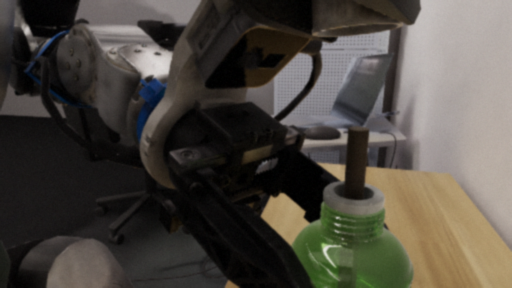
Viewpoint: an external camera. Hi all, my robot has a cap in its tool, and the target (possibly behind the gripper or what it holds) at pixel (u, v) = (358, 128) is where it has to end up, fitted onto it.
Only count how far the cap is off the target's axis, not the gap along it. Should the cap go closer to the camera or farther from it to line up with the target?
Closer

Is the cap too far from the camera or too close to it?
Too far from the camera, by 3.0 mm.

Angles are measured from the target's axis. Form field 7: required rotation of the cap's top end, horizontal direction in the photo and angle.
Right, 5°

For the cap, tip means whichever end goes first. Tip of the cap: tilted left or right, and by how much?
Right by 5°

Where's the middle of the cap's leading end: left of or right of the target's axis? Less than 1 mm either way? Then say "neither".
Left

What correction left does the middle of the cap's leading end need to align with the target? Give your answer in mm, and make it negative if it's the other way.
-3.2

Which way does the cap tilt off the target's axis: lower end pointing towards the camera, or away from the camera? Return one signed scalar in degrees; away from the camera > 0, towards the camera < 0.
-5

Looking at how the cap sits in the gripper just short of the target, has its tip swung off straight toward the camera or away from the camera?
Its tip has swung 5° toward the camera.

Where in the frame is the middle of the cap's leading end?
(355, 30)

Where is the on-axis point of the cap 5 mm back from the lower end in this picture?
(355, 14)

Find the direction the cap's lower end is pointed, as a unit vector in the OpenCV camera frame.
[0.07, 0.98, 0.18]

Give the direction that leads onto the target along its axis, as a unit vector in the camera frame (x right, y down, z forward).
[0.01, 0.96, 0.29]

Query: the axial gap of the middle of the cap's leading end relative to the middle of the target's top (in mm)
31.5 mm

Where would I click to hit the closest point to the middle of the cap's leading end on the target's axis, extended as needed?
(366, 30)

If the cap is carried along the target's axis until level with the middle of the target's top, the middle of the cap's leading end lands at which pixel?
(349, 125)
